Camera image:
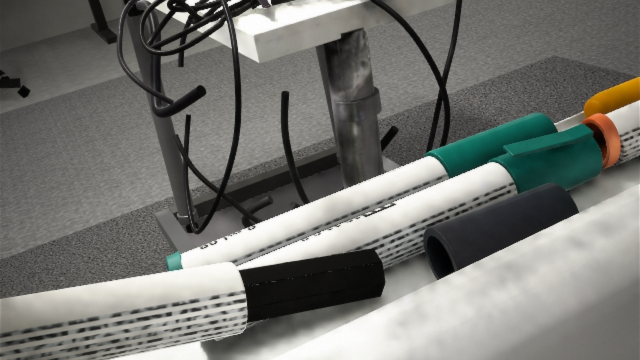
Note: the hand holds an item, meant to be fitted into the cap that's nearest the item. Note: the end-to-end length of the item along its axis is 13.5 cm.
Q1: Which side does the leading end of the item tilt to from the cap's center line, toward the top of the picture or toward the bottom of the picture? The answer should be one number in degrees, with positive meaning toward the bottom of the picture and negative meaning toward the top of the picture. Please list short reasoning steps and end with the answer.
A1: Leading end at (372, 272)
50 mm back along its center line: (190, 305)
If it were straight, that would be at (195, 344)
The difference has a component of 36.1 px toward the top of the picture
At about 4.1 px/mm, that's 36.1 / 4.1 = 8.8 mm
Its rear end leans asin(8.8 / 50) = 10° that way, so its leading end points toward the bottom of the picture
Answer: 10
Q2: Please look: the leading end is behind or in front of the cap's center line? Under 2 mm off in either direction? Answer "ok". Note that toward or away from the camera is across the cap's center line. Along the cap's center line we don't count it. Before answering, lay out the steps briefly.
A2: Leading end at (372, 272), cap at (441, 261)
Gap along the axis ≈ 20.5 mm
Pushed straight in, it lands at (439, 245)
Its miss has a component of 3.7 px toward the viewer
Scale that way ≈ 1.3 px/mm
Offset = 3.7 / 1.3 = 2.8 mm
Answer: in front
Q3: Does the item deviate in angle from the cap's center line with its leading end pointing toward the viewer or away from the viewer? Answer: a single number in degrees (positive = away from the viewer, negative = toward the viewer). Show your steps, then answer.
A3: If it were straight, the item would be seen about 74° from end-on
It's seen about 63° from end-on
Its rear end leans 74 - 63 = 11° toward the viewer, so its leading end points away from the viewer
Answer: 11
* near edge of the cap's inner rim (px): (451, 257)
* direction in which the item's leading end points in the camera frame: [0.91, -0.11, 0.40]
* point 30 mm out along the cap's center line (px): (344, 301)
